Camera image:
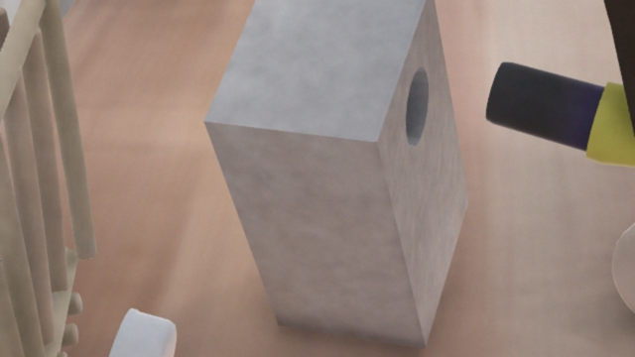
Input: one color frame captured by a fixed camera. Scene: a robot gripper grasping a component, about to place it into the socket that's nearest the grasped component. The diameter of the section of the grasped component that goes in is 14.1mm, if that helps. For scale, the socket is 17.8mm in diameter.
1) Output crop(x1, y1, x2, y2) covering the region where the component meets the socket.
crop(325, 0, 635, 310)
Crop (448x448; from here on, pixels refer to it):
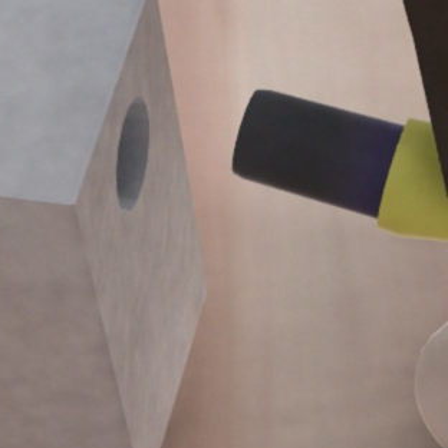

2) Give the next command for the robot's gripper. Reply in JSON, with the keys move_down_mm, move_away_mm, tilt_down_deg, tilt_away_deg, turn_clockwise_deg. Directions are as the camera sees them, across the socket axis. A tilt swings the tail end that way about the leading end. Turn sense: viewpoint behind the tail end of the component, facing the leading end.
{"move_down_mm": 5.4, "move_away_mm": 3.1, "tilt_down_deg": -9, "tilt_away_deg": -3, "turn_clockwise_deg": 0}

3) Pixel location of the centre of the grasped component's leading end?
(245, 131)

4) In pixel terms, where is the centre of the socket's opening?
(133, 154)

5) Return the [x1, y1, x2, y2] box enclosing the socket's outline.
[116, 96, 149, 211]

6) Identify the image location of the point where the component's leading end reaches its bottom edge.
(233, 175)

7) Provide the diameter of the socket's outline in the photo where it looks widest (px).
115 px

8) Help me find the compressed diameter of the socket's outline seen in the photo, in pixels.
30 px

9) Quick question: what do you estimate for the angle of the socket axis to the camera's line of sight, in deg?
75°

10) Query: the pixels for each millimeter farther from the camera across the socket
1.7

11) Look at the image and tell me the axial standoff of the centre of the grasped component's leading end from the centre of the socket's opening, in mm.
17.7 mm

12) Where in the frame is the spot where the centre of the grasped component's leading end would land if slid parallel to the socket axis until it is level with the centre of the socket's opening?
(132, 119)

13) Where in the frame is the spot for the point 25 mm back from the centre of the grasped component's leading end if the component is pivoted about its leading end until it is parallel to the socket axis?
(412, 149)

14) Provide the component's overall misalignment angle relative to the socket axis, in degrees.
10°
